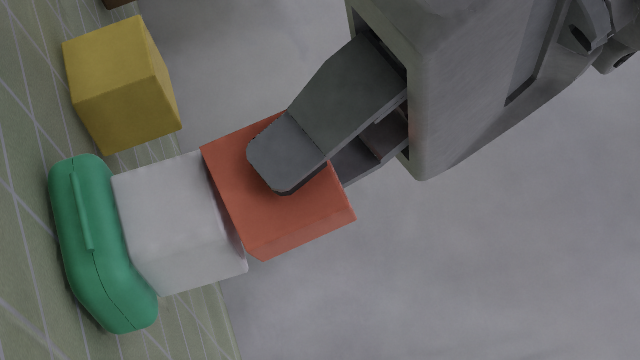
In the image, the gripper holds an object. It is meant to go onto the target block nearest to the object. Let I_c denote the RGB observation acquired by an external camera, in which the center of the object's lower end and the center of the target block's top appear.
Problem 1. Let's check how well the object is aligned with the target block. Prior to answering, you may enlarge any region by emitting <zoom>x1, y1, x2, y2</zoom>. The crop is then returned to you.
<zoom>180, 100, 420, 340</zoom>
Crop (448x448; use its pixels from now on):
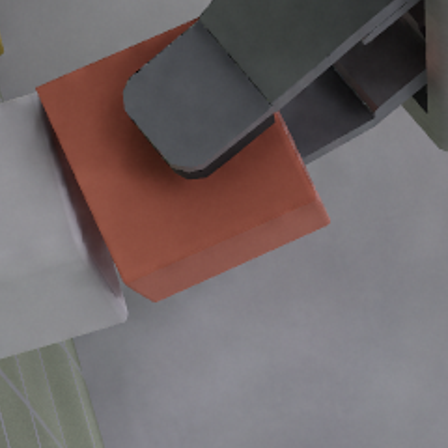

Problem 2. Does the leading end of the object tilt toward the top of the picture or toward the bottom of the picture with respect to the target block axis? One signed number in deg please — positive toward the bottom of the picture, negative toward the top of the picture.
+5

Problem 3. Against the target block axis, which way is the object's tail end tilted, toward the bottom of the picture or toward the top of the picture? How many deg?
up, 5 degrees

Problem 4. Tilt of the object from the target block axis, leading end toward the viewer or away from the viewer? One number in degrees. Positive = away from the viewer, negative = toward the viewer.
-2

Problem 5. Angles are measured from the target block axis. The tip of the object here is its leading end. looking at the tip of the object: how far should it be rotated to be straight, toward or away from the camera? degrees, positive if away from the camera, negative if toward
+2°

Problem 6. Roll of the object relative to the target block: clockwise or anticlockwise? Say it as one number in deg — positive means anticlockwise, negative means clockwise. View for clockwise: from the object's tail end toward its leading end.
+18

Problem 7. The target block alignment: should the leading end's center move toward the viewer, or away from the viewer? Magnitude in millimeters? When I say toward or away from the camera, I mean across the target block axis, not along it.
Unclear from this view: probably between 1.0 mm toward and 11.0 mm away. I'd look again from closer, or from another side.

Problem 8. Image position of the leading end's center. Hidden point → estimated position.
(94,199)

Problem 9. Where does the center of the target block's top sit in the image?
(85,205)

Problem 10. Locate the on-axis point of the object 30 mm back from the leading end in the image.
(257,123)

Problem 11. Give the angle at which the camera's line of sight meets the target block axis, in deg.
84 degrees

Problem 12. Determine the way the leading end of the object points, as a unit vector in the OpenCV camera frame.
[-0.90, 0.43, 0.00]

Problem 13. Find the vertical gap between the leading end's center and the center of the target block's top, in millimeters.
1.9 mm

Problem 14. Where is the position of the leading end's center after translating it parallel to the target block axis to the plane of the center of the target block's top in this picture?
(83,203)

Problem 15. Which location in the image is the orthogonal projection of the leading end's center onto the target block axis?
(96,201)

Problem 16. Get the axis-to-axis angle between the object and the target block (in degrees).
5 degrees
